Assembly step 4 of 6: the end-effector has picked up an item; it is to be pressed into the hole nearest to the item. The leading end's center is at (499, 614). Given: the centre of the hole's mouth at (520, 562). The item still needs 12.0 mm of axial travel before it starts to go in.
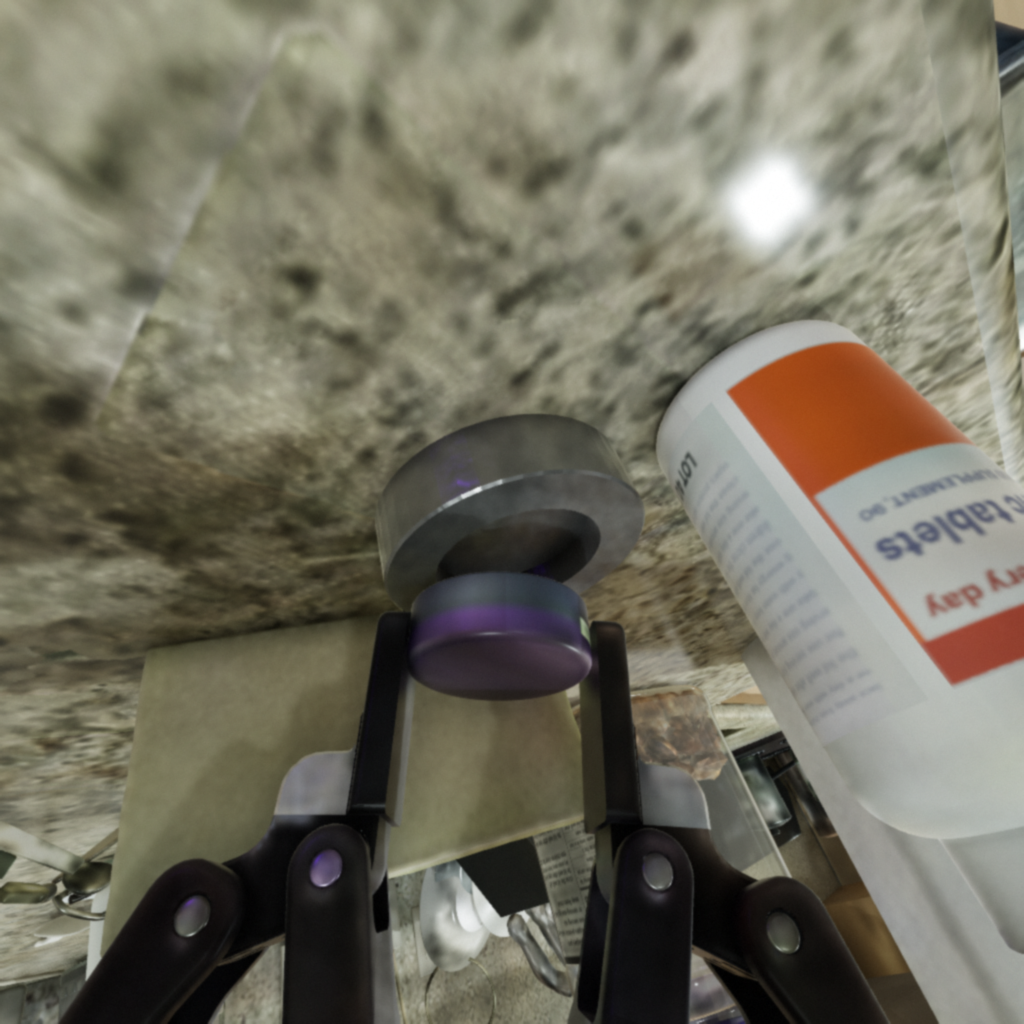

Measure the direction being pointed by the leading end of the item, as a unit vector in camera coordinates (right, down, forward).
[0.00, -0.80, 0.60]

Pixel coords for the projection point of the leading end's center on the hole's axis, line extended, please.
(534, 605)

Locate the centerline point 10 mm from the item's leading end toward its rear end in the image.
(499, 656)

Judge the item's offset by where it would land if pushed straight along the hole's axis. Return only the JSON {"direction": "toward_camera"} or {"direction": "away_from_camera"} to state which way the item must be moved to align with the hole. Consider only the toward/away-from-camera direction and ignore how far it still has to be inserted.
{"direction": "away_from_camera"}

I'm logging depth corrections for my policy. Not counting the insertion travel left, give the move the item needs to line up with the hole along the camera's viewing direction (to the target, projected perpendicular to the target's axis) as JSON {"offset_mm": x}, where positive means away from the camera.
{"offset_mm": 1.4}

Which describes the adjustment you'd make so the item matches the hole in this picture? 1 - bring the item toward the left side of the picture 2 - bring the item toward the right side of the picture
2

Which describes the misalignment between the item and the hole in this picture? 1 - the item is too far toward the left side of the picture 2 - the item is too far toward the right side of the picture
1

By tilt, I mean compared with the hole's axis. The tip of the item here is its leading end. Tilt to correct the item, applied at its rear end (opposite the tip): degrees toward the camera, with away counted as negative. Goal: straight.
-3°

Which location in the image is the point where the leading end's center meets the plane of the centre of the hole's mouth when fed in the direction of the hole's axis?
(486, 569)

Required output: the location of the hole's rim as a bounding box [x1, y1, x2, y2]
[435, 508, 600, 605]

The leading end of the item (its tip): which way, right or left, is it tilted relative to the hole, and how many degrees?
Right, 15°

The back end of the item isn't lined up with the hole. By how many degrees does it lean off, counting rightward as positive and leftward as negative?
-15°

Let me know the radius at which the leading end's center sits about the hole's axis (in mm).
8.3 mm
